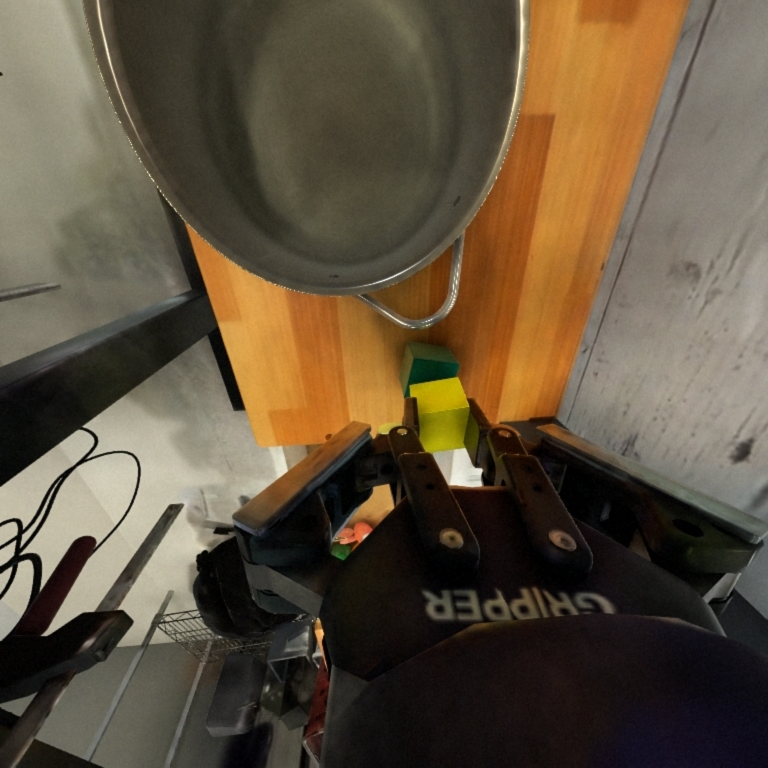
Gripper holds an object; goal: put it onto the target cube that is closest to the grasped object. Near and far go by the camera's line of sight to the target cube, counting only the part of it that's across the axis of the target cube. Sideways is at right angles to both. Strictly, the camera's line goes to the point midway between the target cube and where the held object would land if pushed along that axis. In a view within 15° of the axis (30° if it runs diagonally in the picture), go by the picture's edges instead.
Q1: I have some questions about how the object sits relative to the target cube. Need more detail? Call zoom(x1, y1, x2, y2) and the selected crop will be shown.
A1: zoom(360, 330, 490, 460)
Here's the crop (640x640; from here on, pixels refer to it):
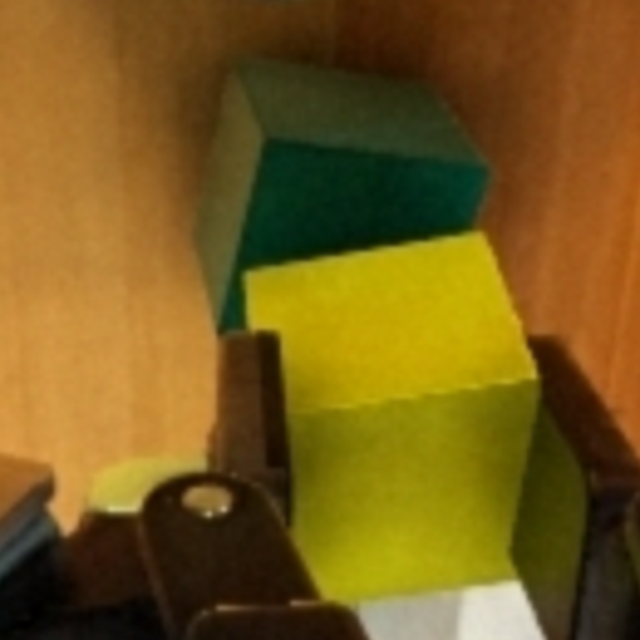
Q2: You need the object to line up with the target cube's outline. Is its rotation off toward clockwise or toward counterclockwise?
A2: It's off toward counterclockwise.
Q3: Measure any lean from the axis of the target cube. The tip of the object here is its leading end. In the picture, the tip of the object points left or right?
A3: right
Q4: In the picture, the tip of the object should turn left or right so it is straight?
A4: left
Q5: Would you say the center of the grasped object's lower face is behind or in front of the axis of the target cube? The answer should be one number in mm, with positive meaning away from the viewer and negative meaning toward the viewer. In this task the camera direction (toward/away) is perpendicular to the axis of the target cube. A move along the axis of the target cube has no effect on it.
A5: 8
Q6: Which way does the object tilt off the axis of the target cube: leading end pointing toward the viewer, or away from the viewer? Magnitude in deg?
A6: Toward, 1°
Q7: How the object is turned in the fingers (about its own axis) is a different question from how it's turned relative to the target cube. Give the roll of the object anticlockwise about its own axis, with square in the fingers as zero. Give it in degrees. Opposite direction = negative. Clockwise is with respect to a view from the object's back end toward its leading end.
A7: 12
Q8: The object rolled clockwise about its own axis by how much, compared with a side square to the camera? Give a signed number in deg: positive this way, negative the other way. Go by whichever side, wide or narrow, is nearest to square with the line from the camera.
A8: 4
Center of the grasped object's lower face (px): [375, 344]
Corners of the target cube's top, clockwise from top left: [264, 136], [496, 168], [430, 367], [214, 342]
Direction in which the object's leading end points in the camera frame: [0.02, -0.54, 0.84]
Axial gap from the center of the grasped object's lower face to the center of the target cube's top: 8 mm
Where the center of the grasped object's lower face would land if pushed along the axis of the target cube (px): [362, 313]
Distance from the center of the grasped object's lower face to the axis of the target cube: 9 mm
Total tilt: 6°
